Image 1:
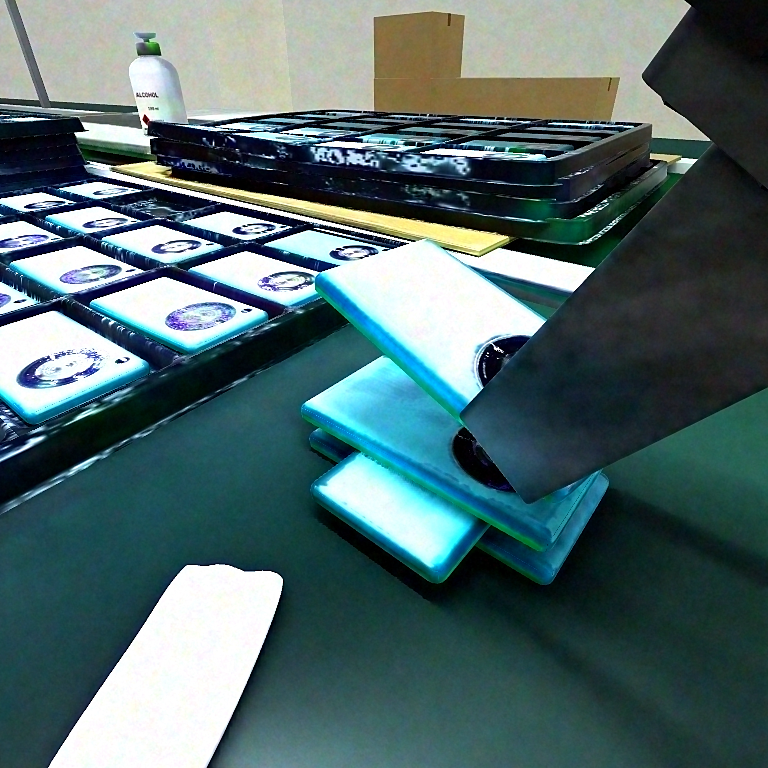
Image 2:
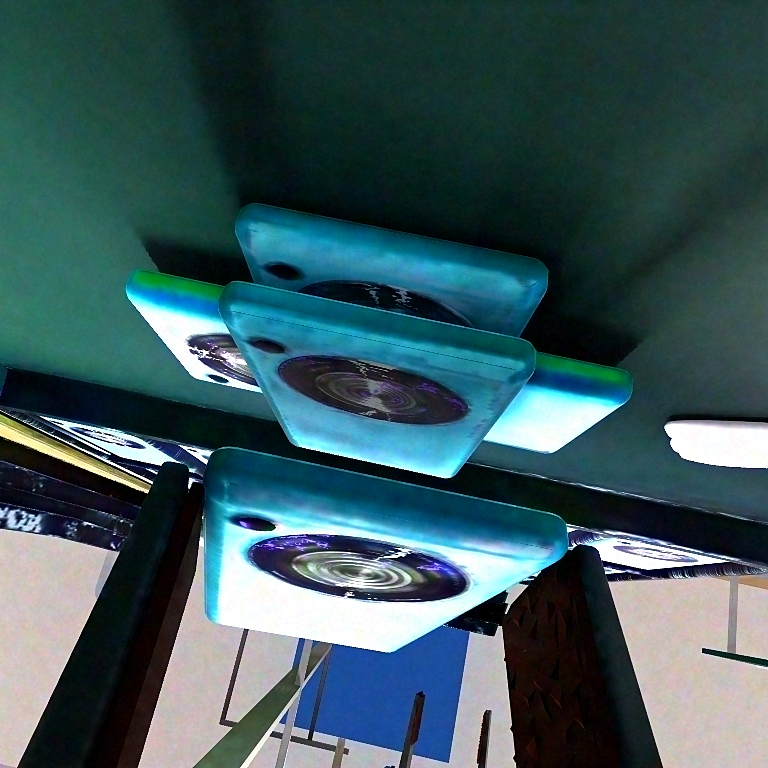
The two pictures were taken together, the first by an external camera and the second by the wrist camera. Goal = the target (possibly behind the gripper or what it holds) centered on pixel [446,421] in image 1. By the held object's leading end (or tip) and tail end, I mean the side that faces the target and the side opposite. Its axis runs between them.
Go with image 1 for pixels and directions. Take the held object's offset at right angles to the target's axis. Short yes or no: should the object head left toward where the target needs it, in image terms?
Yes

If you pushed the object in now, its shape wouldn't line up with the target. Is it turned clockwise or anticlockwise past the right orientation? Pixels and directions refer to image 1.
It's turned clockwise past it.

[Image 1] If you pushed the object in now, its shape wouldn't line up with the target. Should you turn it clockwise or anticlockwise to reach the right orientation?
Turn it anticlockwise.

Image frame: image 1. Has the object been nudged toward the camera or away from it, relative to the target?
Toward it

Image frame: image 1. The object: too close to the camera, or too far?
Too close

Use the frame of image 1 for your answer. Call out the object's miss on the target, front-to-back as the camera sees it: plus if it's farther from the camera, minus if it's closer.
-4.2 mm

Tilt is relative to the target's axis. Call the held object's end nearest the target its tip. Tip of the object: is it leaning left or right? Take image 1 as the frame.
Left.

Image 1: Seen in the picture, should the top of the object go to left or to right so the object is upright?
left

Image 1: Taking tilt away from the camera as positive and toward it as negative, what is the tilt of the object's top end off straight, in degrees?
-11°

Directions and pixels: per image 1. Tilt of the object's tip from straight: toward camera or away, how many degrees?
Away, 11°

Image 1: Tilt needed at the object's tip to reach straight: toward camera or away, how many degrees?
Toward, 11°
